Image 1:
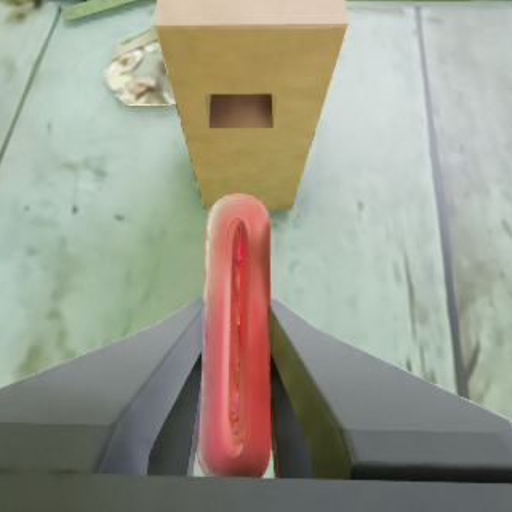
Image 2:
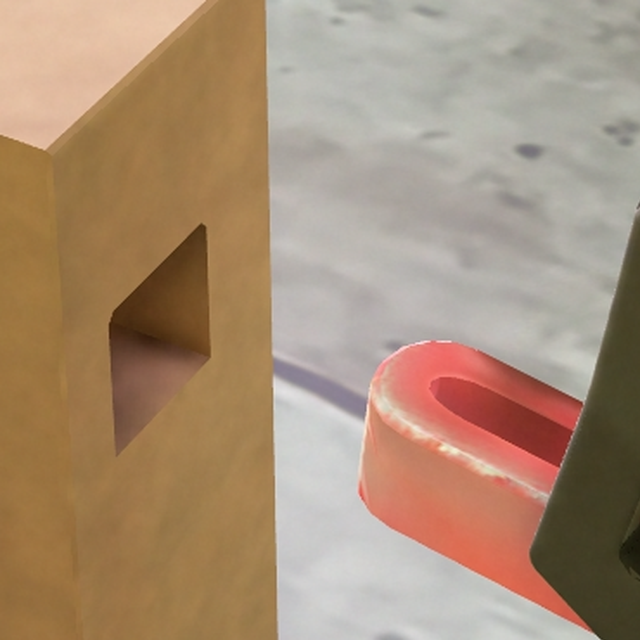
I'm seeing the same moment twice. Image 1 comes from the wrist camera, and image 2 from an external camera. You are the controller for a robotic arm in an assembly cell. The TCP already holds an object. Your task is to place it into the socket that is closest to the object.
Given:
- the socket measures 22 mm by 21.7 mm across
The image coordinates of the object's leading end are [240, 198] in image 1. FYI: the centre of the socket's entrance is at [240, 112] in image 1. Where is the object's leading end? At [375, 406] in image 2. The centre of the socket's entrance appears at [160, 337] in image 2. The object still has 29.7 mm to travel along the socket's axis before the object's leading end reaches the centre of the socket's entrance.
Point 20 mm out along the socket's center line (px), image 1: [240, 169]
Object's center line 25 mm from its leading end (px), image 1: [238, 292]
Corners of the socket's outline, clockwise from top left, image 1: [203, 94], [277, 93], [273, 128], [209, 128]
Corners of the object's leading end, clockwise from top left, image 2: [404, 332], [390, 429], [347, 478], [360, 381]
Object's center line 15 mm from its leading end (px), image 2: [485, 462]
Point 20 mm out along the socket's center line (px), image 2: [304, 389]
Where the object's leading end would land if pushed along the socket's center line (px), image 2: [159, 327]
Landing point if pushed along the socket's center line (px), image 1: [240, 109]

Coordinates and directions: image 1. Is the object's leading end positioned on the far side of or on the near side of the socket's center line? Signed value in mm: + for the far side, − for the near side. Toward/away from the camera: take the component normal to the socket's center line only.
-2

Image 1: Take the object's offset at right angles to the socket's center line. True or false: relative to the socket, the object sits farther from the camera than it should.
False

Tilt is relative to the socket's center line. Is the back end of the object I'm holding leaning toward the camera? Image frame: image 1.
No.

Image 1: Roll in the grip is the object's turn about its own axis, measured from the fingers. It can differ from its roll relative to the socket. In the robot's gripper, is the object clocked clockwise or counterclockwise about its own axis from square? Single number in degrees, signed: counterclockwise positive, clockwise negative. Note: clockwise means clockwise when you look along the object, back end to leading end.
+3.6

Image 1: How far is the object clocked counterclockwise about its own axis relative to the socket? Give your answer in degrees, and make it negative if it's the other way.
+3.2
